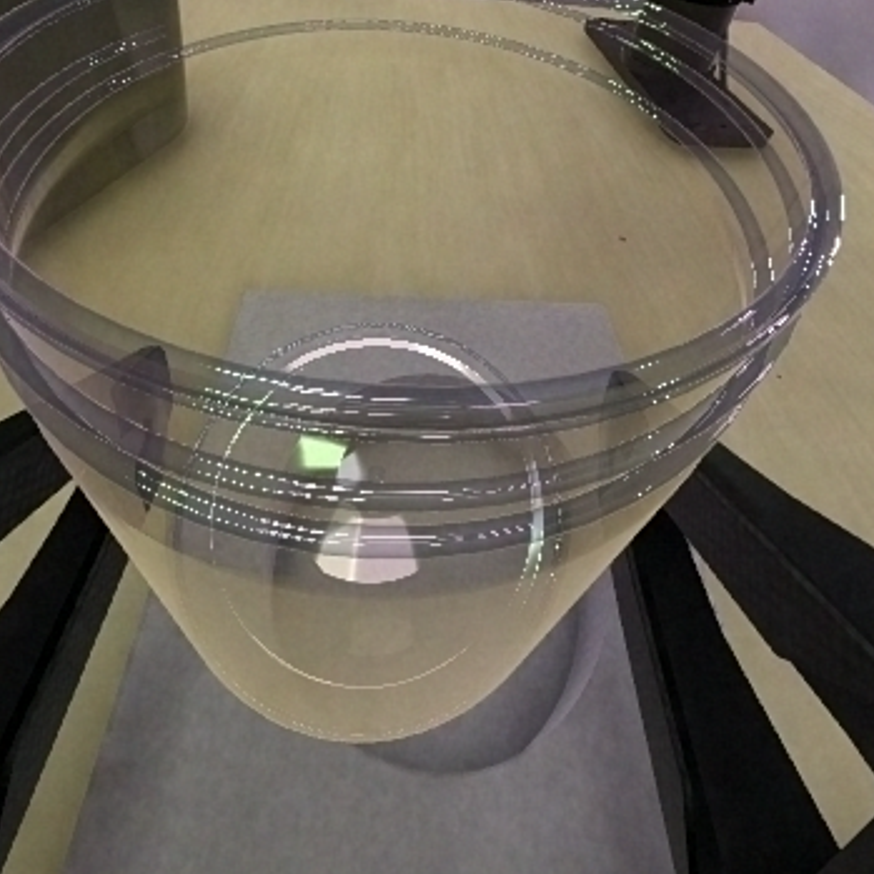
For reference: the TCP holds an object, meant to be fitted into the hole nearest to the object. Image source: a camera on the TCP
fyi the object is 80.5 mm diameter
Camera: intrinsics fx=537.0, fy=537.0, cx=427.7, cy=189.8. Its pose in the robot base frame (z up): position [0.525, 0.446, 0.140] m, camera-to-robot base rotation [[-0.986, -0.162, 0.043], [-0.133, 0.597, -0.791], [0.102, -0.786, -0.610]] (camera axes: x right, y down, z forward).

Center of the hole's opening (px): x=439, y=524
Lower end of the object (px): x=375, y=481
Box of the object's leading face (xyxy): [188, 335, 548, 726]
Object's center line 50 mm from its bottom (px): x=387, y=344
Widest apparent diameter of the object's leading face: 393 px
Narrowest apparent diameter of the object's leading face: 357 px
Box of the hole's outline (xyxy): [263, 373, 610, 773]
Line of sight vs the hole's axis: 21°
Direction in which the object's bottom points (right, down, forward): [-0.10, 0.78, 0.62]
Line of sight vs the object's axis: 23°
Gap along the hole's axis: 20.7 mm
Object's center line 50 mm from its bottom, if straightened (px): x=389, y=339
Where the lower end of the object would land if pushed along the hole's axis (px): x=372, y=520

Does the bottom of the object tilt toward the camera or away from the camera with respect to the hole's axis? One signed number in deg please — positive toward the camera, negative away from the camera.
-1

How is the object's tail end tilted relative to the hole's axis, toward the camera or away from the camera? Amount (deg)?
Toward, 1°

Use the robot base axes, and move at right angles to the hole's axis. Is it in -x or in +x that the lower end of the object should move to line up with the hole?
-x

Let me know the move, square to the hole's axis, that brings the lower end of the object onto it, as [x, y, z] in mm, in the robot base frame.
[-16.2, -2.0, 0.0]

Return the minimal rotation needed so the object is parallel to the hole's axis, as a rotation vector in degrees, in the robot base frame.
[1, 0, 0]

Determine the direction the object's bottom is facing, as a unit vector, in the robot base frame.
[0.00, -0.02, -1.00]

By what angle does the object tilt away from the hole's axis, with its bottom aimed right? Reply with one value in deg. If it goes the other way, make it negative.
0

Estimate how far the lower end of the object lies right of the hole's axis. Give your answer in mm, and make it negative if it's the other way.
-16.1

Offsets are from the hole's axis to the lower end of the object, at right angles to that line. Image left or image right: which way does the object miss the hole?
Image left
